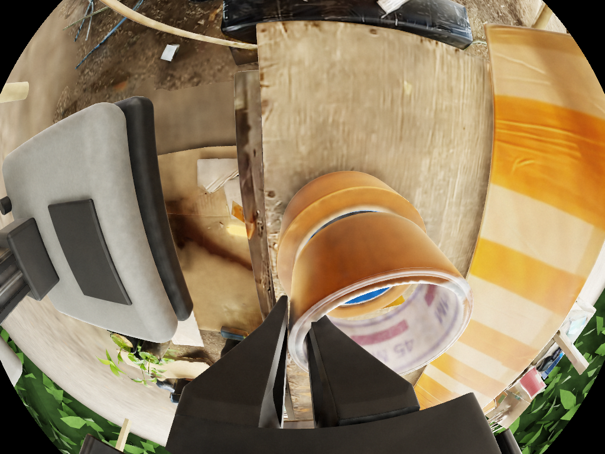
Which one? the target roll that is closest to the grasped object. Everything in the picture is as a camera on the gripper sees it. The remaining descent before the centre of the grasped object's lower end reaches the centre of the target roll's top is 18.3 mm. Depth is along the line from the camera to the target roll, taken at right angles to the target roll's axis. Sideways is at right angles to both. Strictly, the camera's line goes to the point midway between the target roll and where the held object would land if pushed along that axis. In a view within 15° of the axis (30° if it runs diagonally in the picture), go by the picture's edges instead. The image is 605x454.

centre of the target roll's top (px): (357, 264)
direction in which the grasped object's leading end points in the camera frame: [0.04, -0.47, 0.88]
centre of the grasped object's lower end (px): (366, 280)
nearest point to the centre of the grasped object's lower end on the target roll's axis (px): (364, 282)
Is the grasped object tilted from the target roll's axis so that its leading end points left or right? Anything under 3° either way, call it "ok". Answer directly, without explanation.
right
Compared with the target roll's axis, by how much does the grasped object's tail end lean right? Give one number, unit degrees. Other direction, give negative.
-5
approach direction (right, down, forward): [-0.04, -0.43, 0.90]
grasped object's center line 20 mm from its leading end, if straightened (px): (375, 303)
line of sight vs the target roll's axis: 38°
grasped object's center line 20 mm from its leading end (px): (372, 304)
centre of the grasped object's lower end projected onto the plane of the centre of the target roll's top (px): (358, 263)
